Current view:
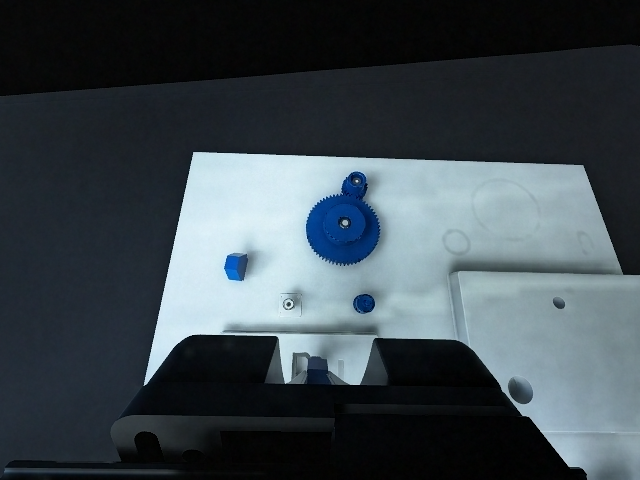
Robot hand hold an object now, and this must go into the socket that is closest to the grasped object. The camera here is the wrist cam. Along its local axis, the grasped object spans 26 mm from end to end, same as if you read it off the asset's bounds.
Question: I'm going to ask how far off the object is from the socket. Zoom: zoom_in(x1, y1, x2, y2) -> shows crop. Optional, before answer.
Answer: zoom_in(250, 320, 350, 420)
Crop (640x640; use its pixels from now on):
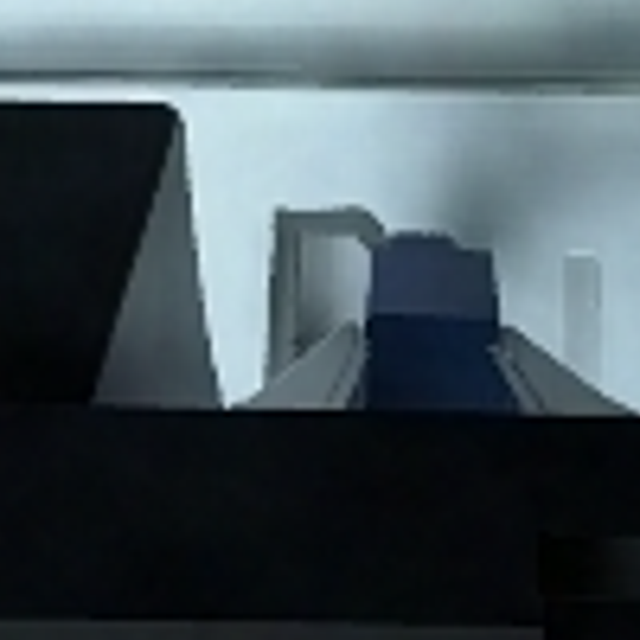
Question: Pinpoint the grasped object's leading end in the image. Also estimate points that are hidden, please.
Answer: [425, 315]
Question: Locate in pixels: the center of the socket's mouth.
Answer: [335, 326]
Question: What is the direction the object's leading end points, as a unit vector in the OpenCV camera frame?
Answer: [-0.02, 0.12, 0.99]
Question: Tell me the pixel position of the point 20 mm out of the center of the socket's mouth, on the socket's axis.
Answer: [326, 372]
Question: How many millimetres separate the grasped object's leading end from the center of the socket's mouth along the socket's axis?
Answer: Unclear from nearly end-on: roughly 0 to 20 mm. A side view would settle it.
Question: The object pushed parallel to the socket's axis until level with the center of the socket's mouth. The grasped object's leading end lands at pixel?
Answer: [424, 299]
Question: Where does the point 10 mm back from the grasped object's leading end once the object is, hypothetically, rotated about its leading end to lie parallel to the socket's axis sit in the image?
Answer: [427, 338]
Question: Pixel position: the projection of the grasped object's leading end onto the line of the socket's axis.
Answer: [332, 344]
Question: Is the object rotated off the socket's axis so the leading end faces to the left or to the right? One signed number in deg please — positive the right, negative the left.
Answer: 0
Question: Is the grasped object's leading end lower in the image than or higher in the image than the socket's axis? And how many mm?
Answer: 2.6 mm higher
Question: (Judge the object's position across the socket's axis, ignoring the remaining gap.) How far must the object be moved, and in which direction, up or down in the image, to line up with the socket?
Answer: 2.6 mm down
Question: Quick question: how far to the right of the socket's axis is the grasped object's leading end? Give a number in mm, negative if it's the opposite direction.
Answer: 9.7
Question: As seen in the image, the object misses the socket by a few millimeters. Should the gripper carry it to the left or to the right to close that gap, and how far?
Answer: To the left, 9.7 mm
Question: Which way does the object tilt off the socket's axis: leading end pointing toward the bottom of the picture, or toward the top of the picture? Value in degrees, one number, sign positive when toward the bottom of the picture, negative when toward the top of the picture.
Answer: -10
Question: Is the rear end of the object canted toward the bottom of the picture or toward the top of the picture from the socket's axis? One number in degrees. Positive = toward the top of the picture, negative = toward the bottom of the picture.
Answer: -10
